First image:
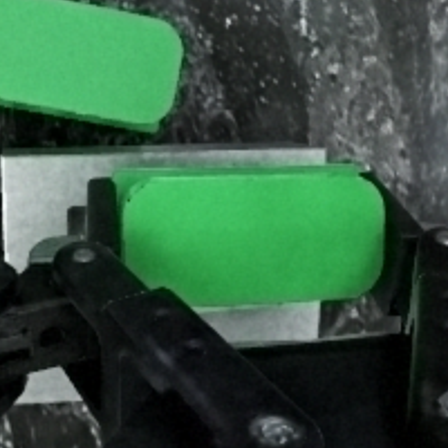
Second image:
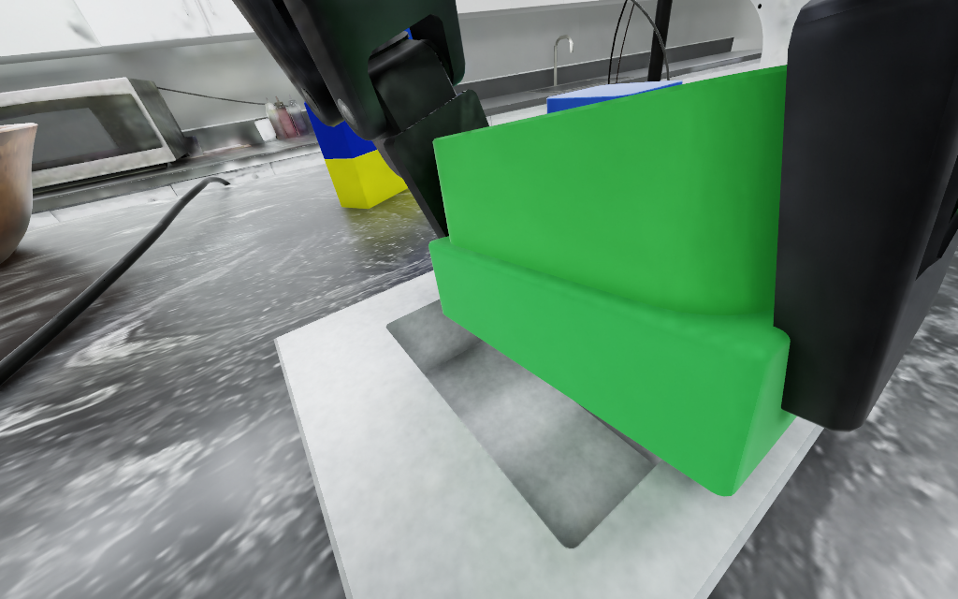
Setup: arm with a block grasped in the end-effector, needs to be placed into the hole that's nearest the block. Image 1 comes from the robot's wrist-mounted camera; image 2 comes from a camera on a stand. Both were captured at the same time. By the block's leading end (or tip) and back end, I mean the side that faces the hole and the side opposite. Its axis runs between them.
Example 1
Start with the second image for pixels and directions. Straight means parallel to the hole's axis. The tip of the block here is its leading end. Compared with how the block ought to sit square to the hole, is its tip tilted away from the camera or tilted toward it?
Toward it
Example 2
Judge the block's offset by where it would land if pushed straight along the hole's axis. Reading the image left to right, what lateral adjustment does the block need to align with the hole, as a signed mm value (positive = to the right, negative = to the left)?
-15.5 mm
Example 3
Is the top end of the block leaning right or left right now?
Left
